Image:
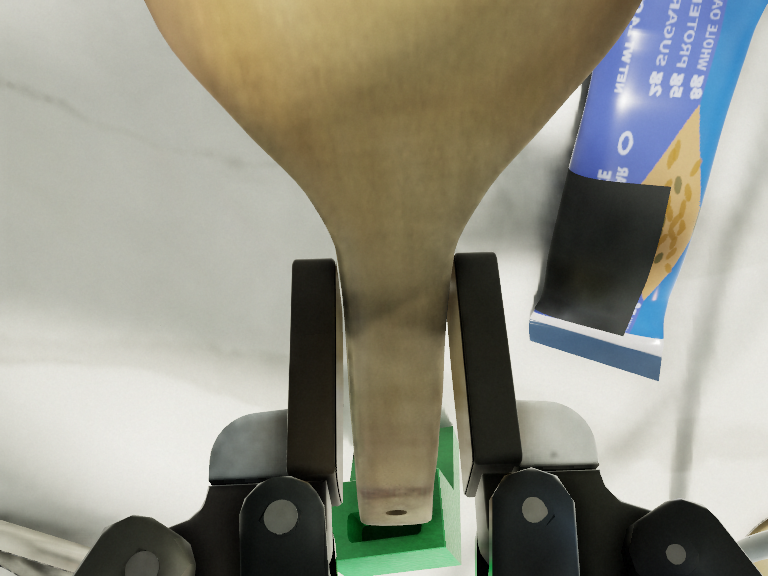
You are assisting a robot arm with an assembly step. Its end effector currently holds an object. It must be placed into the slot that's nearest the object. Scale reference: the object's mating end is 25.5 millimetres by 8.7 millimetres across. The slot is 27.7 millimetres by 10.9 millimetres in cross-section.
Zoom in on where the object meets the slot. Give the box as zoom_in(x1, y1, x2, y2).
zoom_in(160, 286, 450, 576)
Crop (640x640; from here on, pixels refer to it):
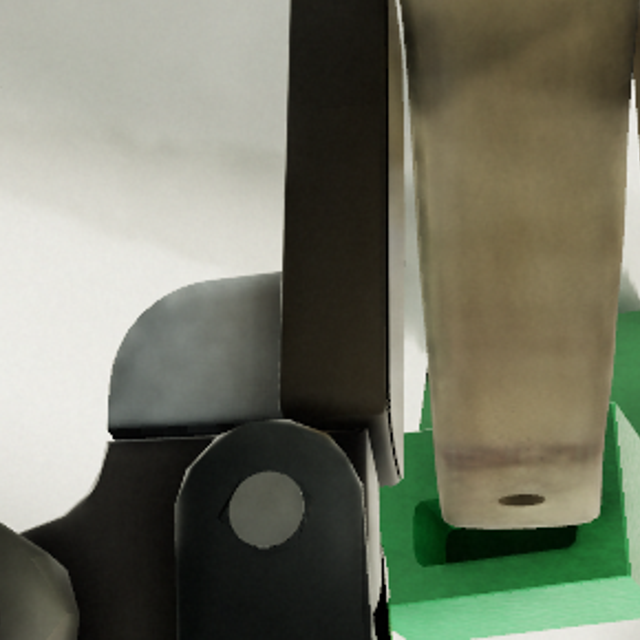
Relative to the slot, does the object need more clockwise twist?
No.
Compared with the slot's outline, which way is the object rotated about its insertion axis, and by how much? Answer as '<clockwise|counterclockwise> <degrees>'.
clockwise 1.6
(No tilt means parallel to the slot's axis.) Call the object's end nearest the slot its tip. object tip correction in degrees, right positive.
15.1
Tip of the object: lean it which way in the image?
Right
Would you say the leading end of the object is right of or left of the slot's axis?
Right
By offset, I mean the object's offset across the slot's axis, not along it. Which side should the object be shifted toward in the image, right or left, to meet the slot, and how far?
Left, 5.2 mm
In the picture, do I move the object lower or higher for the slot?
Move it lower in the picture.
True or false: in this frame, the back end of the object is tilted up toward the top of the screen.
False
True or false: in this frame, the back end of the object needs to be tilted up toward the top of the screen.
True
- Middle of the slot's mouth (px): (494, 523)
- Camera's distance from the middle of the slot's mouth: 29.1 cm
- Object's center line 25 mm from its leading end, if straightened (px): (479, 458)
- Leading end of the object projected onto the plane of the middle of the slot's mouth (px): (524, 505)
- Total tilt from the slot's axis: 15.2°
